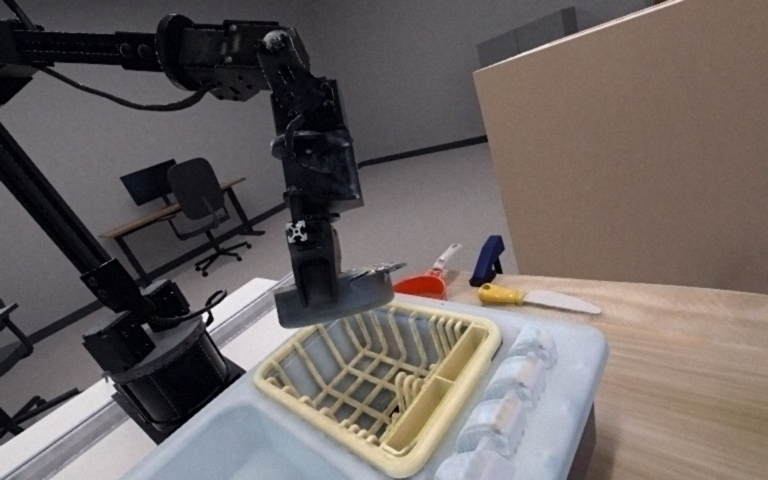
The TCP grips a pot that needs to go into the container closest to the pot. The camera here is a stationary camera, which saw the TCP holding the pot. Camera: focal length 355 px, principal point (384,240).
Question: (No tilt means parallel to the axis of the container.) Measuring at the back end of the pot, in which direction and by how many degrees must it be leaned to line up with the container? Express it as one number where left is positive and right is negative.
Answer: +12°
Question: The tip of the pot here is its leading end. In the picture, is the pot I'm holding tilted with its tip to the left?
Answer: Yes
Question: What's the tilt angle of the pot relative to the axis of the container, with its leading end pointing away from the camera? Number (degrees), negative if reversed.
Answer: -24
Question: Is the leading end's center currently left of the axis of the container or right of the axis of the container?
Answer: Left
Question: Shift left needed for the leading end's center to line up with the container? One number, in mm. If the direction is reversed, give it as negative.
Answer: -6.2
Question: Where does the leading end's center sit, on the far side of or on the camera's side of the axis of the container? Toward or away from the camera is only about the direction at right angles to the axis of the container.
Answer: Far side
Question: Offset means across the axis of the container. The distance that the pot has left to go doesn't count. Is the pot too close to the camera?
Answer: No.
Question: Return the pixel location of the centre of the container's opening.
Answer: (365,350)
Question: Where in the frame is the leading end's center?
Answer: (340,314)
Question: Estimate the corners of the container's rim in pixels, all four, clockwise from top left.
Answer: (254,373), (347,295), (497,323), (402,464)
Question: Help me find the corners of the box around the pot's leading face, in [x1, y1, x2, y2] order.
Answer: [283, 300, 393, 330]
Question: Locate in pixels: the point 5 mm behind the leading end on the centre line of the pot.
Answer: (338,308)
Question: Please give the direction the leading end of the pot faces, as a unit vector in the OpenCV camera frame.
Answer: [0.24, 0.97, -0.10]
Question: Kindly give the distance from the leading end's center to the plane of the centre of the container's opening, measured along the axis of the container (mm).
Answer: 36.9
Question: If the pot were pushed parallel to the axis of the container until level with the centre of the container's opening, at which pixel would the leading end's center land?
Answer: (356,350)
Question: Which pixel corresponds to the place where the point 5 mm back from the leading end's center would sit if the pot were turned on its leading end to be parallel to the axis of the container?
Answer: (337,309)
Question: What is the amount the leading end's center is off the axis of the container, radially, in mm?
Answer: 8.7
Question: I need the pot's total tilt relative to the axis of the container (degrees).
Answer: 27
